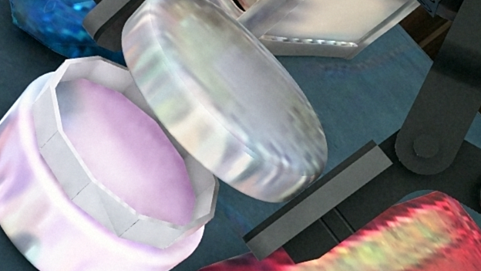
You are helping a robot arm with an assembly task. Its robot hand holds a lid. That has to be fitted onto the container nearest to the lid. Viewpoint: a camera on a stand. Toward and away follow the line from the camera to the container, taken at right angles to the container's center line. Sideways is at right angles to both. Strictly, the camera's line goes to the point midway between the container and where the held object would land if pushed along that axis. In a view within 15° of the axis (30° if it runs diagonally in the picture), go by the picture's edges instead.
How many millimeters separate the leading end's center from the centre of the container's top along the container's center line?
18.6 mm
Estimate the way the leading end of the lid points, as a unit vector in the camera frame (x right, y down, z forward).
[-0.61, 0.64, 0.46]
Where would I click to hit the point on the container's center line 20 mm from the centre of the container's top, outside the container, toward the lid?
(190,88)
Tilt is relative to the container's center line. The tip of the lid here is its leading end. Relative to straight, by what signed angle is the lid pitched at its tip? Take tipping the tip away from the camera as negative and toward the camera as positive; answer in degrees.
+3°
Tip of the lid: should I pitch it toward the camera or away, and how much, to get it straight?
Away, 3°
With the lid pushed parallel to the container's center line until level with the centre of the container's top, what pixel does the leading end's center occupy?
(166,144)
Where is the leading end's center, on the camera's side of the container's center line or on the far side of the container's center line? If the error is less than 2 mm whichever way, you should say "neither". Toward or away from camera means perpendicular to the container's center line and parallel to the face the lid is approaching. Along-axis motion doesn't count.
far side
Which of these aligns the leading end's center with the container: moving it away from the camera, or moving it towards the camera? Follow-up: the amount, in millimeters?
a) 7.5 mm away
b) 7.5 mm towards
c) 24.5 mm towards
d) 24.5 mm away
b
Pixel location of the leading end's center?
(214,101)
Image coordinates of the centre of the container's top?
(138,136)
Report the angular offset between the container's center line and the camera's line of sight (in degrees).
58
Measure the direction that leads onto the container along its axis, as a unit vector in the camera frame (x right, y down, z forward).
[-0.59, 0.63, 0.50]
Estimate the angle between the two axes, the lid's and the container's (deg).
3
